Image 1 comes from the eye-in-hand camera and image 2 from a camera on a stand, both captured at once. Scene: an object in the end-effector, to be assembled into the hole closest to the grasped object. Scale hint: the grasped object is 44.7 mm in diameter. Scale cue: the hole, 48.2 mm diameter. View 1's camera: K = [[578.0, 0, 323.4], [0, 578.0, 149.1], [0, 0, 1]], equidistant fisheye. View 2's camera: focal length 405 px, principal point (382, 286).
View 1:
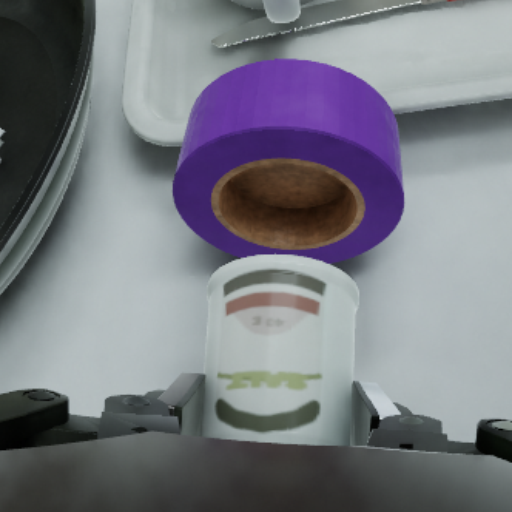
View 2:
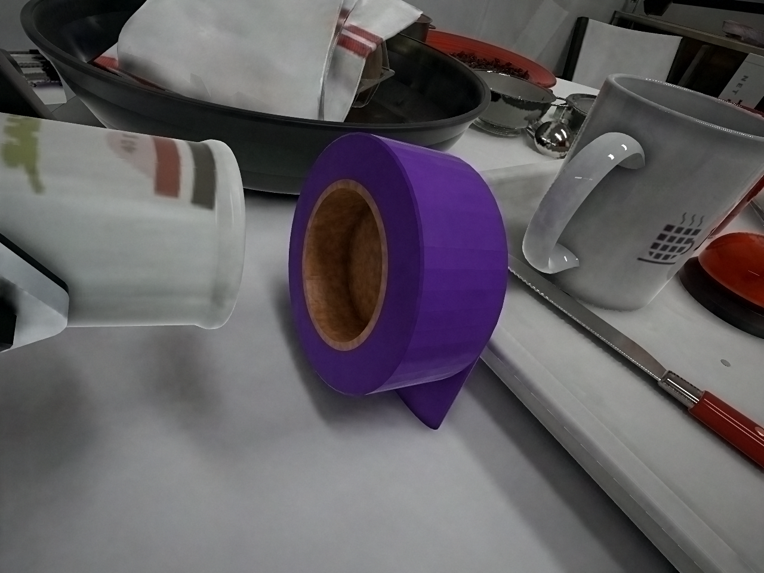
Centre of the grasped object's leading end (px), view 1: (283, 292)
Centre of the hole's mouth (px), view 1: (287, 208)
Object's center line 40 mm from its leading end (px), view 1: (276, 423)
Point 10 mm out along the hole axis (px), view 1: (285, 232)
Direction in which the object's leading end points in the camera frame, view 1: [0.01, -0.73, 0.68]
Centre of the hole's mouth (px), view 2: (337, 265)
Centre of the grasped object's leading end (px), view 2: (217, 236)
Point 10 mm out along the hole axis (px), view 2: (308, 265)
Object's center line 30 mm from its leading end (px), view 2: (61, 226)
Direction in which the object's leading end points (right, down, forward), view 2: [0.80, -0.01, 0.60]
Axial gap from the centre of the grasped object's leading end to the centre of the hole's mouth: 38 mm
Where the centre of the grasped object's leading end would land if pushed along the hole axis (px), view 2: (350, 244)
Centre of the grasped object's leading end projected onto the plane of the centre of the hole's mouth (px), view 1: (290, 191)
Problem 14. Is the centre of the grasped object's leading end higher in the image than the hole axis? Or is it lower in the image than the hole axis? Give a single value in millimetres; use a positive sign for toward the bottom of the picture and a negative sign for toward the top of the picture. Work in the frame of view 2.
-7
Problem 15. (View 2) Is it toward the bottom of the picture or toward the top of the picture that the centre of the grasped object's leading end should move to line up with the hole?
Down
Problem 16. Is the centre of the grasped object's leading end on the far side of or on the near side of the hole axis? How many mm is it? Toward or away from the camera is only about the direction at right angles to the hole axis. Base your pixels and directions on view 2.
Near side, 8 mm
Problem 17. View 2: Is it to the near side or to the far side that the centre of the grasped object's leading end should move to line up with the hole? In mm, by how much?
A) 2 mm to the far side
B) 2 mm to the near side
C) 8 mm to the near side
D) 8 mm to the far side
D
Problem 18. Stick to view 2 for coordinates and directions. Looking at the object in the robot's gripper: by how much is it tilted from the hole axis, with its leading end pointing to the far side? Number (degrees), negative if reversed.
1
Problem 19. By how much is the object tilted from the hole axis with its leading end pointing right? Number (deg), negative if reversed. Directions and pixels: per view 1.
0
